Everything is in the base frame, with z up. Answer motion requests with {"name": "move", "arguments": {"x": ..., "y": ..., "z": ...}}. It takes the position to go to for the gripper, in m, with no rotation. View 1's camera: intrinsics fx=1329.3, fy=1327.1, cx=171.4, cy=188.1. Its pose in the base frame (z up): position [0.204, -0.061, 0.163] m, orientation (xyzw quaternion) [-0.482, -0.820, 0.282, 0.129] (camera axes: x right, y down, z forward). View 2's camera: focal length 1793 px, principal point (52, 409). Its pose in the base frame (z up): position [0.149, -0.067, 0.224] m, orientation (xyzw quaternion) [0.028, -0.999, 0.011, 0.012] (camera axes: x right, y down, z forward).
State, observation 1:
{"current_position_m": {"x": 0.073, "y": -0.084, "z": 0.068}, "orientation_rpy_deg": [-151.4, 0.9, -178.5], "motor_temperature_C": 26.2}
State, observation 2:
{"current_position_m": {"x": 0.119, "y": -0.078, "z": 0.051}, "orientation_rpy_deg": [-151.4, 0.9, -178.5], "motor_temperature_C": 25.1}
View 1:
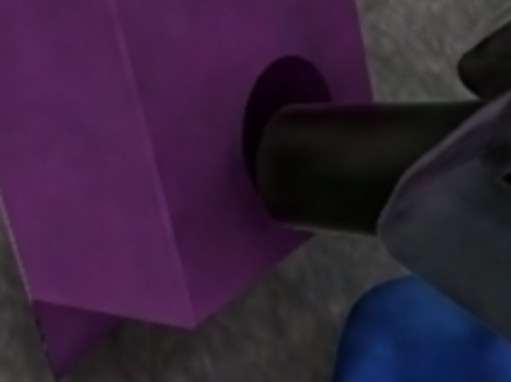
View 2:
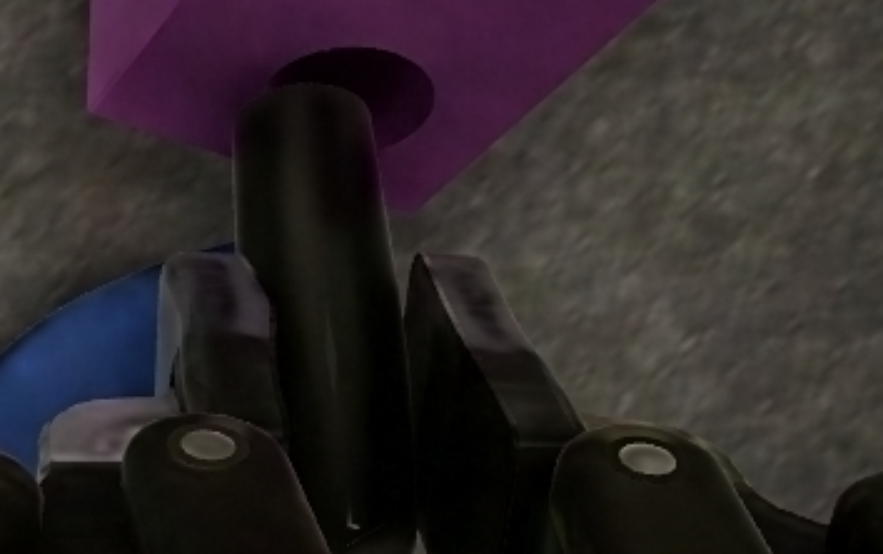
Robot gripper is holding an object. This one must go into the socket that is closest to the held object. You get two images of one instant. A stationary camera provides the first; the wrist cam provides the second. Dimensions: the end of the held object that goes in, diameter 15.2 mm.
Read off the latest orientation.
[-151.4, 0.9, -178.5]

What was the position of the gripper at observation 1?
{"x": 0.073, "y": -0.084, "z": 0.068}

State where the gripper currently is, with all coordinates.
{"x": 0.119, "y": -0.078, "z": 0.051}
